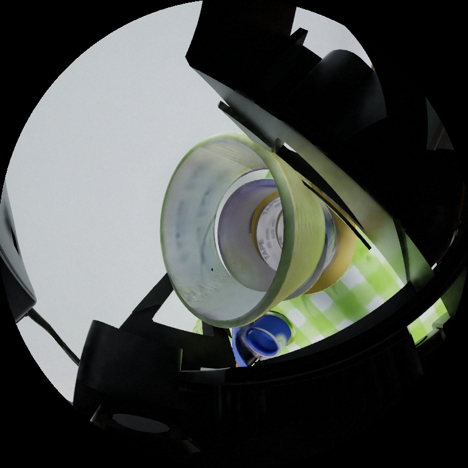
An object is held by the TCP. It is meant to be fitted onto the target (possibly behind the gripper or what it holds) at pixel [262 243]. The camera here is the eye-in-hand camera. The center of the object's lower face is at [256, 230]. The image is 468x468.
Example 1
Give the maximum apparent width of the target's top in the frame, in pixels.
126 px

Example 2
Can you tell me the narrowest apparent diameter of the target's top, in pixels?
108 px

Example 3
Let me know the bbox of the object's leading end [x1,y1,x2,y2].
[211, 163, 325, 297]

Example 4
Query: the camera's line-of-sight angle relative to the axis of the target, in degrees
33°

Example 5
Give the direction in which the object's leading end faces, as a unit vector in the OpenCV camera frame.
[0.67, -0.01, 0.74]

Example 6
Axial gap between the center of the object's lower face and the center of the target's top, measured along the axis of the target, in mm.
7 mm

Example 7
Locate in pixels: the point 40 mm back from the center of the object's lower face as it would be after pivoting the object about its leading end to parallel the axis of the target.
[204, 243]

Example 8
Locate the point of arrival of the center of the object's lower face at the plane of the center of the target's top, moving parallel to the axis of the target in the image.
[262, 228]

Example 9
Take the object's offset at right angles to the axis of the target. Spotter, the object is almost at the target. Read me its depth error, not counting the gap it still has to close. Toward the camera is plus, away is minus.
+3 mm

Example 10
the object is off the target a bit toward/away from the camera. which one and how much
toward, 3 mm

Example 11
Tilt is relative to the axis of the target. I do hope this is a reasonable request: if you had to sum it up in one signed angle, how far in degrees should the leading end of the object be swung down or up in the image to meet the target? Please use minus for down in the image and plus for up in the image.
+9°
